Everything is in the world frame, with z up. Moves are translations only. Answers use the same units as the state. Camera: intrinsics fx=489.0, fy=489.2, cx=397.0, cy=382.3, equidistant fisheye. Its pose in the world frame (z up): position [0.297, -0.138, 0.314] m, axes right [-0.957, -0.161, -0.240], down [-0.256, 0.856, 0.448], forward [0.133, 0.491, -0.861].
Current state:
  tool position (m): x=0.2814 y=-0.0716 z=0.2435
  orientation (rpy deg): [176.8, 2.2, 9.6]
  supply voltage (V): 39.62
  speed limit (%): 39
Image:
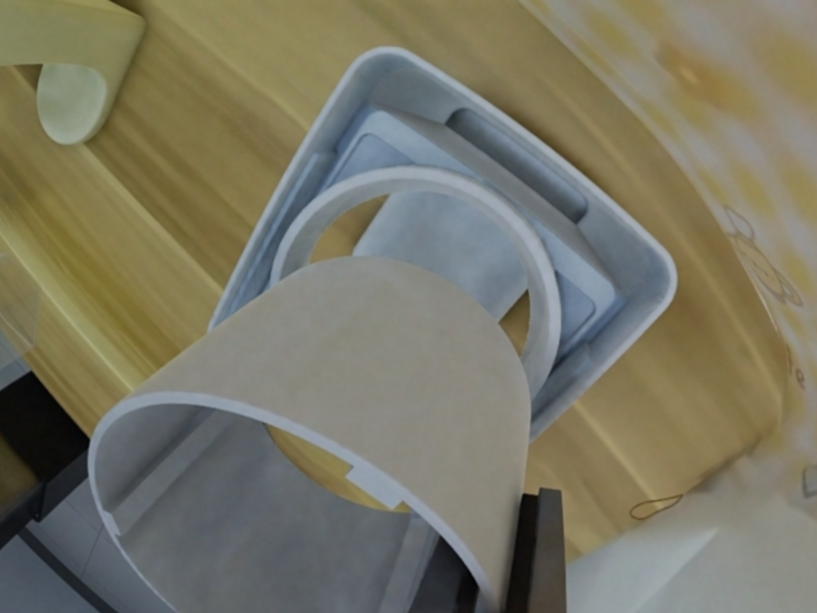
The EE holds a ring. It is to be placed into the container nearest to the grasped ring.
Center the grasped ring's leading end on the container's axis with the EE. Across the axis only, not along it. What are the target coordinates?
x=0.2783 y=-0.0938 z=0.2435
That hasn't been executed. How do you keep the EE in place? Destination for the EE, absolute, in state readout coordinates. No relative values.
x=0.2814 y=-0.0716 z=0.2435
